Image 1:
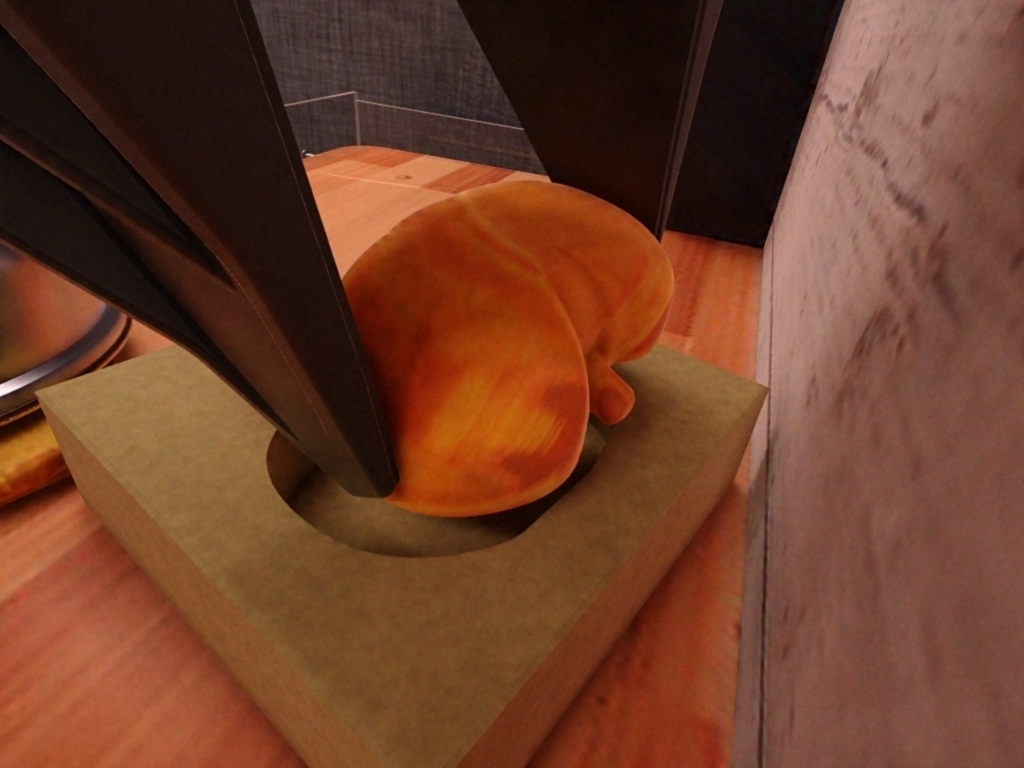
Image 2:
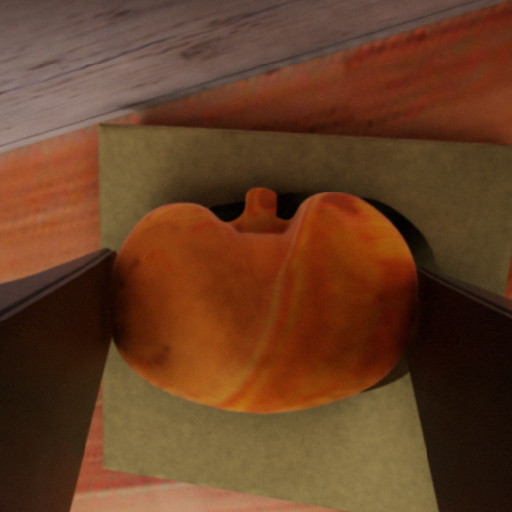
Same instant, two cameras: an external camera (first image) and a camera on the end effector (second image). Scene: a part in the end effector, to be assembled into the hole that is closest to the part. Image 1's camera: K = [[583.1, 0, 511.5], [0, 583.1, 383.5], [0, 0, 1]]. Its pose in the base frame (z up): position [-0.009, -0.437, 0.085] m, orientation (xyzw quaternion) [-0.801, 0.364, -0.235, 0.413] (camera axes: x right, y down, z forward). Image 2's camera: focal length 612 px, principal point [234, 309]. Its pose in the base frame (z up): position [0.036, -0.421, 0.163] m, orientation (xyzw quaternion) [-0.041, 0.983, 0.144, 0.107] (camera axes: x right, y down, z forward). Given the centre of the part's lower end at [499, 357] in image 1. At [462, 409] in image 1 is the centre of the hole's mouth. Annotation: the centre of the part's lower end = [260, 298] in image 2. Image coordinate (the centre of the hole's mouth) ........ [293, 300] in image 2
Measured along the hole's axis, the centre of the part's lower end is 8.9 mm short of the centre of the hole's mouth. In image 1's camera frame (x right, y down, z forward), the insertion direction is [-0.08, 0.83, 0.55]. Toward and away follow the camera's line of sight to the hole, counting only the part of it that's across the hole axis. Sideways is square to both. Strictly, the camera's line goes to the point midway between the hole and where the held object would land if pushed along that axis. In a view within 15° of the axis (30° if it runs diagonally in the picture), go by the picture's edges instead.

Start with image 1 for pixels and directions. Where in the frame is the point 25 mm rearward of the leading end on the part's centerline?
[494, 226]
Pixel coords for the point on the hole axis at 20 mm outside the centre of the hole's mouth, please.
[466, 304]
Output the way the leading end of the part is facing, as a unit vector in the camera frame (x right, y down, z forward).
[0.02, 0.69, 0.72]
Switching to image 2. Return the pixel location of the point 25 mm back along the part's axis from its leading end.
[267, 326]
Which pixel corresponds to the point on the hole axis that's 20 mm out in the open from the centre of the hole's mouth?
[280, 326]
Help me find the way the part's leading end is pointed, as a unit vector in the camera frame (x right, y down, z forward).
[-0.01, -0.23, 0.97]
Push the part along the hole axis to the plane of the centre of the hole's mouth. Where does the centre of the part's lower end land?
[267, 288]
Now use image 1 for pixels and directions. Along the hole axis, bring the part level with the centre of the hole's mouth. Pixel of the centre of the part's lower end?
[496, 400]
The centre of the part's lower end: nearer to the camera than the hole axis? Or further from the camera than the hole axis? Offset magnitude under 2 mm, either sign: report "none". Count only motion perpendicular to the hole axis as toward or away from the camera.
further
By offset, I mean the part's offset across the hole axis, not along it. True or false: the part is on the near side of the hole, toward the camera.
False
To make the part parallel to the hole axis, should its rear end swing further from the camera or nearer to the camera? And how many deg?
further, 13 degrees
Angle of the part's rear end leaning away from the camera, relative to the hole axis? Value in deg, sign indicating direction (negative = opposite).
-13
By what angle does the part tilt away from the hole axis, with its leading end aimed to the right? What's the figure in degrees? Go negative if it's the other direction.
5
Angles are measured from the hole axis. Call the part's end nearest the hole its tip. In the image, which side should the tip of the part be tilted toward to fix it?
Left
